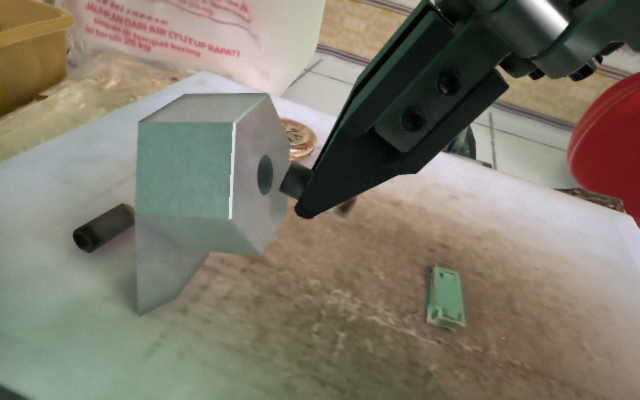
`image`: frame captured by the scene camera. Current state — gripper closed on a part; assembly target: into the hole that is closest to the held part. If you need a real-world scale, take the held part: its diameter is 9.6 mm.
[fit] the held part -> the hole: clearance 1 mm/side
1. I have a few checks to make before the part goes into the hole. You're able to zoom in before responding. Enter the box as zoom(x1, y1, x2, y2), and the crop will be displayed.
zoom(240, 110, 410, 280)
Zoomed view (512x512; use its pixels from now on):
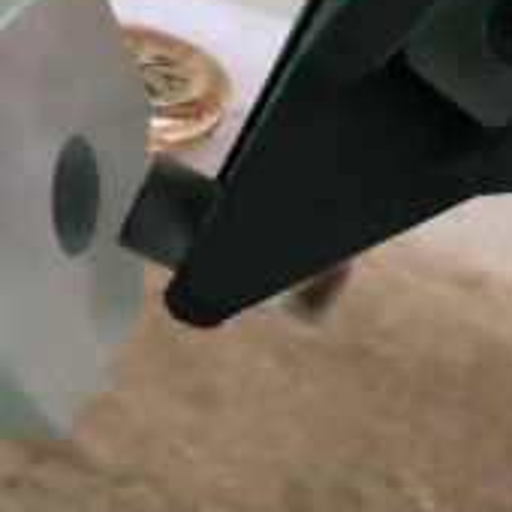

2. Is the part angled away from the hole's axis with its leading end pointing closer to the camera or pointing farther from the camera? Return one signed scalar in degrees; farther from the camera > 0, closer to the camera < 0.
-21

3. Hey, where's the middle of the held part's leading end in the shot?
(136, 197)

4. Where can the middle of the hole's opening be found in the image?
(76, 195)

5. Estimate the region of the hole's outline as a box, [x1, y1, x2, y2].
[51, 135, 99, 256]

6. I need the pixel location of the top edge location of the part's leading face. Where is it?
(158, 151)

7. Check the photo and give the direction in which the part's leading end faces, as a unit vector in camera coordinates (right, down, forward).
[-0.90, -0.43, -0.12]

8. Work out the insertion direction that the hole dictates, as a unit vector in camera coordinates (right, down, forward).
[-0.96, -0.05, 0.26]

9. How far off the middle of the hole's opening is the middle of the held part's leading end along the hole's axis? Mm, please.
5.9 mm

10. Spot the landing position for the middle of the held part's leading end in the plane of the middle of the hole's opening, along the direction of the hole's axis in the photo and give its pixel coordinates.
(77, 195)

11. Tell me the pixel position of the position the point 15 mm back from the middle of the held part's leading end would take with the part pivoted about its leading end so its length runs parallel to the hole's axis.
(293, 204)
